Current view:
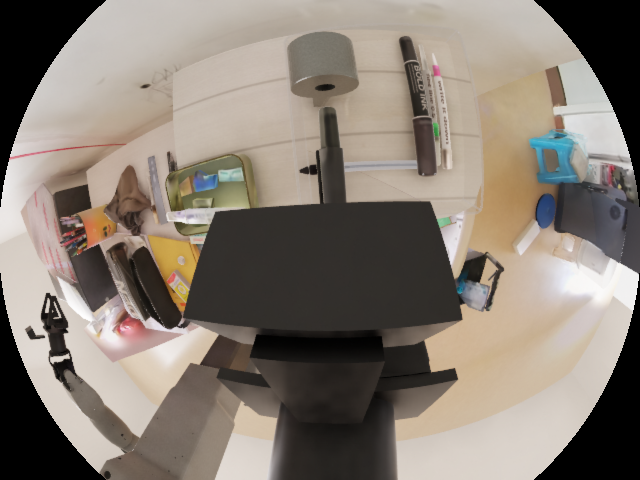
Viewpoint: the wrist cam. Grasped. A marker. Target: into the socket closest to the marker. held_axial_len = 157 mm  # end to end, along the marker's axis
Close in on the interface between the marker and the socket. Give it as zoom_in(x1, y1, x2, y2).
zoom_in(260, 40, 380, 160)
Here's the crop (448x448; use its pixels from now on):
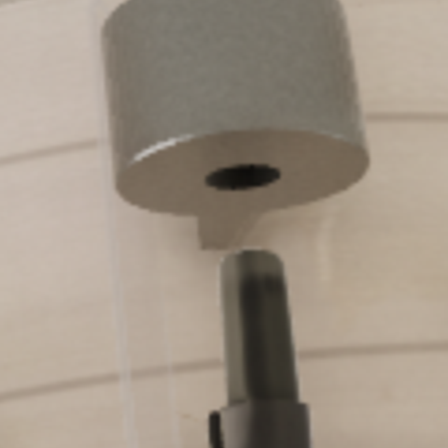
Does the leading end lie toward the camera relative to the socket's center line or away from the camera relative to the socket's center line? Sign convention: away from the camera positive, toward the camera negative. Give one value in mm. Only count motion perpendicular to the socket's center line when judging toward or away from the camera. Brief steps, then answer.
Leading end at x=249, y=255, socket at x=242, y=177
Gap along the axis ≈ 14.3 mm
Pushed straight in, it lands at x=241, y=189
Its miss has a component of 12.0 px away from the camera
Scale that way ≈ 1.69 px/mm
Offset = 12.0 / 1.69 = 7.1 mm
Final answer: +7.1
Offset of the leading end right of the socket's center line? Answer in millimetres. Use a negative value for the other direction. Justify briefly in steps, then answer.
Leading end at x=249, y=255, socket at x=242, y=177
Gap along the axis ≈ 14.3 mm
Pushed straight in, it lands at x=241, y=189
Its miss has a component of 2.5 px left
Scale that way ≈ 5.23 px/mm
Offset = 2.5 / 5.23 = 0.5 mm
Final answer: -0.5
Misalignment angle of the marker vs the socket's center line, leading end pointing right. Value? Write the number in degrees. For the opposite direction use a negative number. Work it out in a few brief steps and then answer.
Leading end at x=249, y=255
30 mm back along its center line: x=263, y=398
If it were straight, that would be at x=265, y=400
The difference has a component of 2.3 px left
At about 5.23 px/mm, that's 2.3 / 5.23 = 0.4 mm
Its back end leans asin(0.4 / 30) = 1° that way, so its leading end points right
Final answer: +1
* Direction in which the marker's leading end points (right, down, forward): [-0.08, -0.97, -0.21]
